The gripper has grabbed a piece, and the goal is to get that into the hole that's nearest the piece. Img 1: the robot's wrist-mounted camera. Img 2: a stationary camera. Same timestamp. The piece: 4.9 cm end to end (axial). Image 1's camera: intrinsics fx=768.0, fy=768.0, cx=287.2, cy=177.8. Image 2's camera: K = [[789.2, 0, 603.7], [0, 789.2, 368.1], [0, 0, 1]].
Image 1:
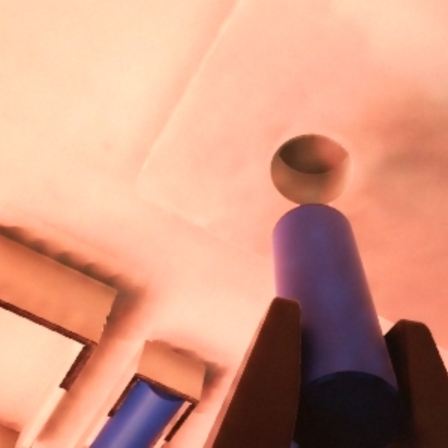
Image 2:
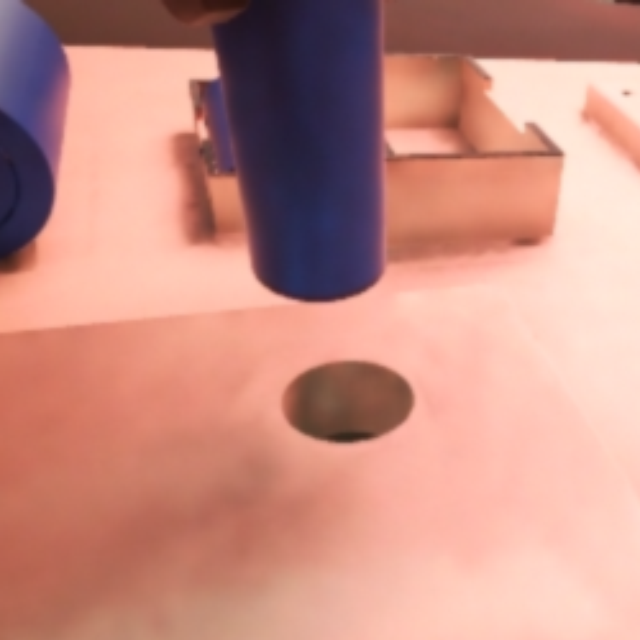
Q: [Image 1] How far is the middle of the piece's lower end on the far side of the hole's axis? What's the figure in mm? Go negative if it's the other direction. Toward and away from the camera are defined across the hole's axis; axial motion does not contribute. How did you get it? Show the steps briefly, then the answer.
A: Image 1: leading end at [312, 239], hole at [311, 171]
Image 2: leading end at [320, 263], hole at [349, 398]
Let g be the gap along the axis, d the offset away from image 1's camera, and s the offset to the right in image 1
s ≈ 0.6 mm
In image 1 it looks 12.9 mm out along the axis: 0.49 g + 0.87 d = 12.9
In image 2 it looks 16.8 mm out along the axis: 0.77 g + 0.49 d - 0.41 s = 16.8
Solving: g = 19.8 mm, d = 3.7 mm
Answer: +3.7

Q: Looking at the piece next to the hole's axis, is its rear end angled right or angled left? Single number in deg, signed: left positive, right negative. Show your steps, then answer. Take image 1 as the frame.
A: Leading end at [312, 239]
30 mm back along its center line: [329, 333]
If it were straight, that would be at [308, 347]
The difference has a component of 20.4 px right
At about 6.43 px/mm, that's 20.4 / 6.43 = 3.2 mm
Its rear end leans asin(3.2 / 30) = 6° that way, so its leading end points left
Answer: -6

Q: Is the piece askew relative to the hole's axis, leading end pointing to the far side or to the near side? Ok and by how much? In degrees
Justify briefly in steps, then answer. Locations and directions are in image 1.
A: Leading end at [312, 239]
30 mm back along its center line: [329, 333]
If it were straight, that would be at [308, 347]
The difference has a component of 13.7 px to the near side
At about 4.89 px/mm, that's 13.7 / 4.89 = 2.8 mm
Its rear end leans asin(2.8 / 30) = 5° that way, so its leading end points to the far side
Answer: far side, 5°
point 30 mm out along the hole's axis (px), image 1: [308, 254]
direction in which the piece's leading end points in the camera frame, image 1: [-0.06, -0.42, 0.91]
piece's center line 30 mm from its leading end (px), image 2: [298, 19]
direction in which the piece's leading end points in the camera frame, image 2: [-0.18, 0.70, 0.70]
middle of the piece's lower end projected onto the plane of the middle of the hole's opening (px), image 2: [327, 388]
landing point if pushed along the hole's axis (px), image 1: [314, 186]
